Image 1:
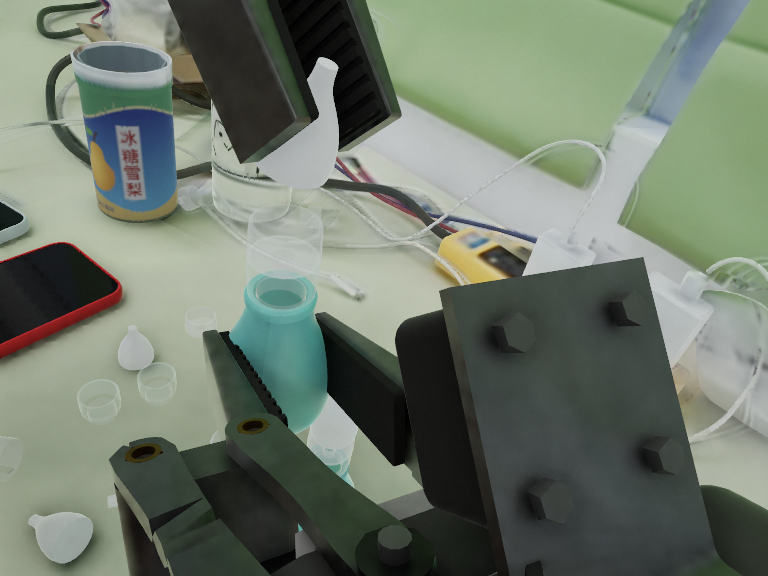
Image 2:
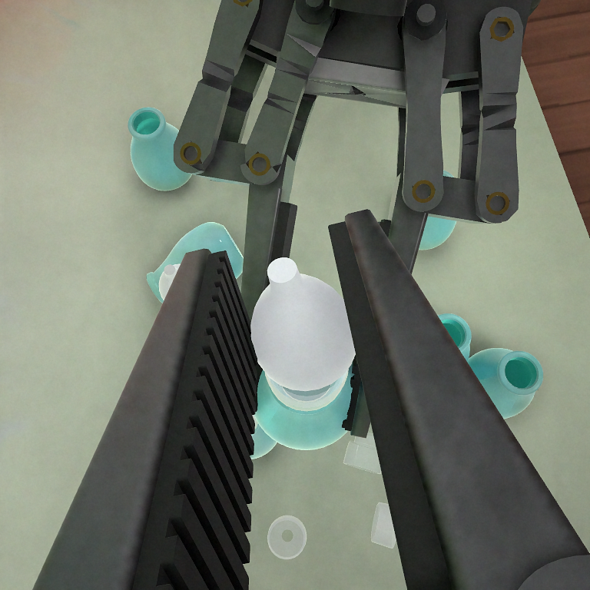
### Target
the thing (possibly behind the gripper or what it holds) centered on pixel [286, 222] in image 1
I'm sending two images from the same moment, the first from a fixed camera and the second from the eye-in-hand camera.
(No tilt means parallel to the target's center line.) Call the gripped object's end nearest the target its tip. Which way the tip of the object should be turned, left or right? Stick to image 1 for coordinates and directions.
It should be turned to the right.
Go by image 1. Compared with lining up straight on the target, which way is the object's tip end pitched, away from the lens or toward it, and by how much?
Away from the lens, 8°
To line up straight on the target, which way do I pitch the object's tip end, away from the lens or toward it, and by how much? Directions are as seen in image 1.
Toward the lens, 8°
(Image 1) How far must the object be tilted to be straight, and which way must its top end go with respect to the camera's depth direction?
8 degrees, top end away from the camera
